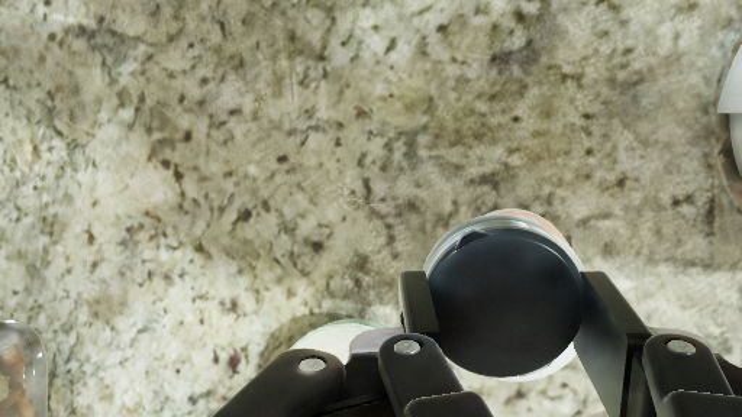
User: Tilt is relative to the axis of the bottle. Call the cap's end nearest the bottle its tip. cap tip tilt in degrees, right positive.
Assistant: -10
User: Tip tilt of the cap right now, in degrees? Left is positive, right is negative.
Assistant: +10°
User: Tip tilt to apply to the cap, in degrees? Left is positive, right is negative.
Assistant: -10°
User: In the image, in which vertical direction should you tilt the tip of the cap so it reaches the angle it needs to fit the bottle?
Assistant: Down
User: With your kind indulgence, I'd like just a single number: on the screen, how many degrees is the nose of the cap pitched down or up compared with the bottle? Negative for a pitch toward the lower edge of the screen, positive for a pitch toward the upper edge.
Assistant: +12°
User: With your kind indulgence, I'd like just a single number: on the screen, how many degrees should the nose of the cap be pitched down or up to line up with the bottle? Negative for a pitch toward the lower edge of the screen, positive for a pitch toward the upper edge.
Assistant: -12°
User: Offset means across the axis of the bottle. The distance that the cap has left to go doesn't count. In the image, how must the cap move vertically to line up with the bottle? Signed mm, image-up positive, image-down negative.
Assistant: -12 mm
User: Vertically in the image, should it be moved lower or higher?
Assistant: Lower
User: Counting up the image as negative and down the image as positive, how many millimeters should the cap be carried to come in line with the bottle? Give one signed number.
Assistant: +12 mm
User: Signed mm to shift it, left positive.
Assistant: -4 mm
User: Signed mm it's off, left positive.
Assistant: 4 mm
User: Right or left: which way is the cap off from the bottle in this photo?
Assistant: It's off to the left.
